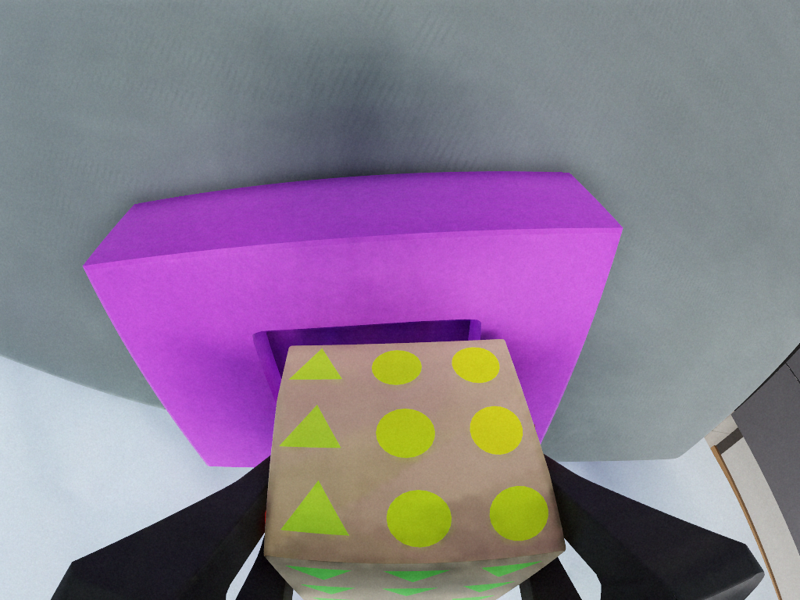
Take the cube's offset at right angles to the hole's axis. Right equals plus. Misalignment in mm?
8.2 mm
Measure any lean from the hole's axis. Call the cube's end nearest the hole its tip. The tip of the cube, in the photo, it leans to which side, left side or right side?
right
